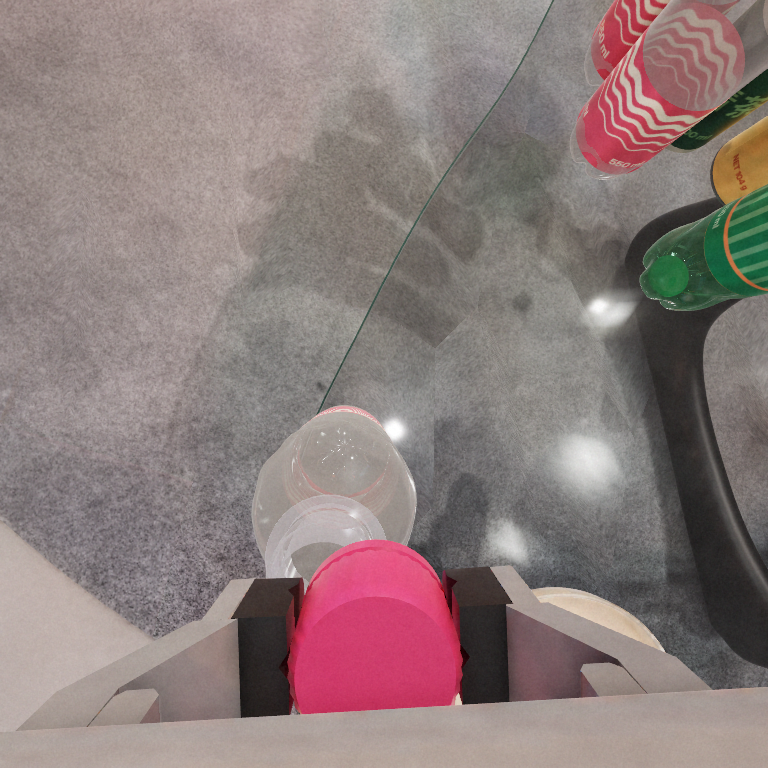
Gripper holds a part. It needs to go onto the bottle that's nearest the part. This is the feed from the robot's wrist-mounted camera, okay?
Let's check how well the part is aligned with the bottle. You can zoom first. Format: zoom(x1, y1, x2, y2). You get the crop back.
zoom(170, 430, 500, 760)
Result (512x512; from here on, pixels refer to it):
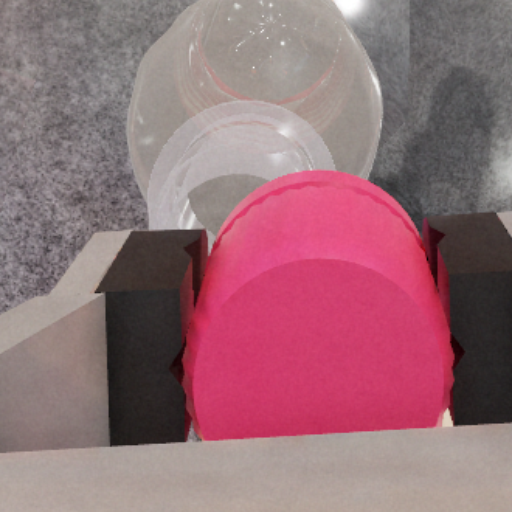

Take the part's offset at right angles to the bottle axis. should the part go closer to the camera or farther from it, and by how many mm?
closer to the camera, 2.3 mm

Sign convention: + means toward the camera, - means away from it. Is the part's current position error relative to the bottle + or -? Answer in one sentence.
The error is -.

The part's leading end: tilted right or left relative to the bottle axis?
Right

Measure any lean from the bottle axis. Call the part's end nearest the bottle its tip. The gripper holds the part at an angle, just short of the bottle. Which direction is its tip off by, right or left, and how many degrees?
Right, 3 degrees

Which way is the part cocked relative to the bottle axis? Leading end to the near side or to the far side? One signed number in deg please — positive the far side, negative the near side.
0
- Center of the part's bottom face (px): [318, 281]
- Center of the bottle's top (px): [236, 248]
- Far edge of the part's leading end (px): [314, 392]
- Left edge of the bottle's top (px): [146, 249]
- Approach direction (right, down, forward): [-0.07, 0.01, 1.00]
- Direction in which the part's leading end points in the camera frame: [-0.03, 0.00, 1.00]

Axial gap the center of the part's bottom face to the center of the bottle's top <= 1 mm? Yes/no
No
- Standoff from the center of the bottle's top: 4.6 mm
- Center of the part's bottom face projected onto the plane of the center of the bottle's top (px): [316, 263]
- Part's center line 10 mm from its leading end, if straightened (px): [322, 327]
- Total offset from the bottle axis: 12.0 mm
